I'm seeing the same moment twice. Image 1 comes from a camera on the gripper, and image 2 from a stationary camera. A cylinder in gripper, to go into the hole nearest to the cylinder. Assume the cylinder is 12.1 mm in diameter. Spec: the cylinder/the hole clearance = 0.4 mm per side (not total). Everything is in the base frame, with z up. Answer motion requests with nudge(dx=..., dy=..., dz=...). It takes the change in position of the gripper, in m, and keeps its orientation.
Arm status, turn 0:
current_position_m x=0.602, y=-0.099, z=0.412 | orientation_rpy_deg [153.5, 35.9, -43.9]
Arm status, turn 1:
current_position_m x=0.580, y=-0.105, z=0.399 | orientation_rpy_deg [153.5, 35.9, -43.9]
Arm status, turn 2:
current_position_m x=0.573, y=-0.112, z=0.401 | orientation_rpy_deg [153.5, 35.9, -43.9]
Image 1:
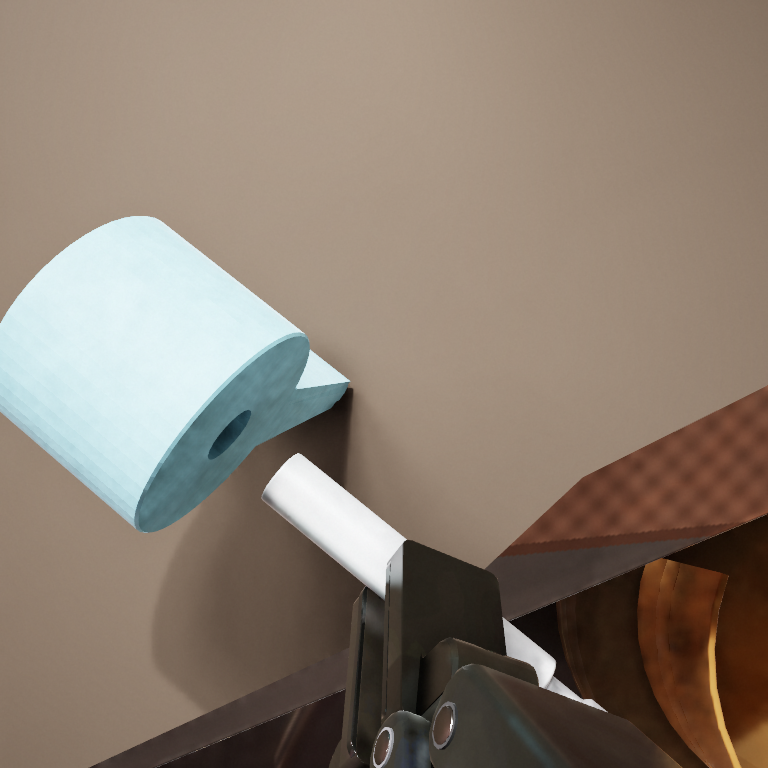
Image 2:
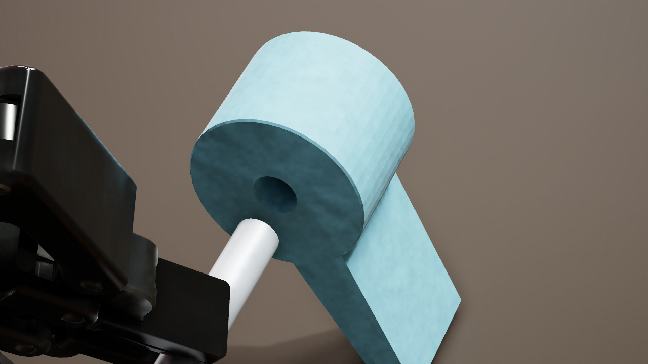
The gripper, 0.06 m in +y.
nudge(dx=0.000, dy=0.060, dz=0.000)
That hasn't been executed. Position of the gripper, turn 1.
x=0.580, y=-0.105, z=0.399
